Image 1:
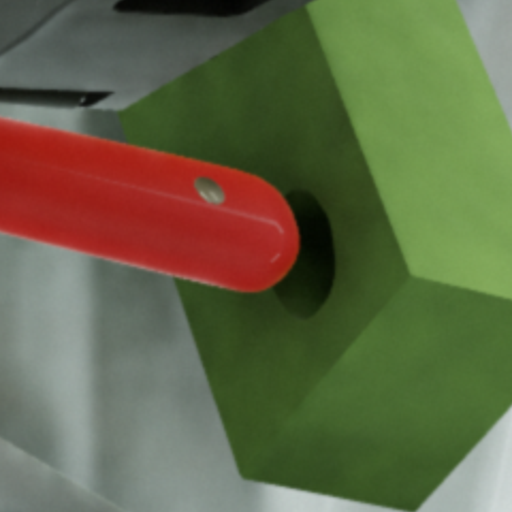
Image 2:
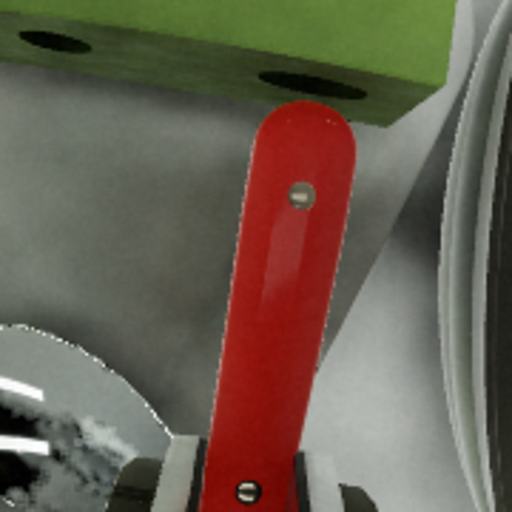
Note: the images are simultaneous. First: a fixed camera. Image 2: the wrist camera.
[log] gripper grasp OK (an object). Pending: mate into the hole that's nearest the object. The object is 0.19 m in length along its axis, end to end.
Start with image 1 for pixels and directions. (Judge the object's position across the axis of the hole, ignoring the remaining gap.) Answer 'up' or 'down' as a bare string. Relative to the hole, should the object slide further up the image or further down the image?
down
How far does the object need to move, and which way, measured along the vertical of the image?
1 mm toward the bottom
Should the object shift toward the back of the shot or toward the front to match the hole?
Toward the back
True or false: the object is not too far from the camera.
True
